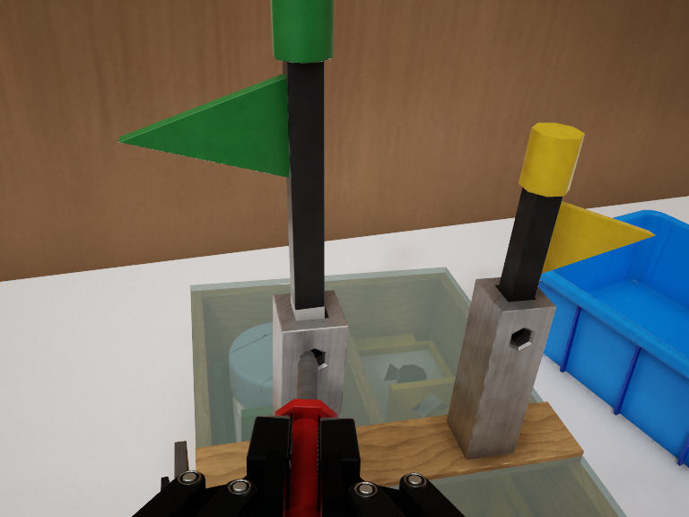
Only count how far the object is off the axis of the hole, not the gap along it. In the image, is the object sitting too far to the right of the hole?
No
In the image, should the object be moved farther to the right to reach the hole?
Yes
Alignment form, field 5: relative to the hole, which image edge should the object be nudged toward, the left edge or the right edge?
Right edge
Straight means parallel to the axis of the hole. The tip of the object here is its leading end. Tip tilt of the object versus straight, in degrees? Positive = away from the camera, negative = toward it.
+3°
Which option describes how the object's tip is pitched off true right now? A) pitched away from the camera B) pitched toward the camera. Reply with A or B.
A
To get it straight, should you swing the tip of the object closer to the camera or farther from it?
closer
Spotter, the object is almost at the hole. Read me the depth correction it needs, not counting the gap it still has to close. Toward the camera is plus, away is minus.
-4 mm
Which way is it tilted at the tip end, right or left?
right
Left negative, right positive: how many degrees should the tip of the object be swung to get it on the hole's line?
-12°
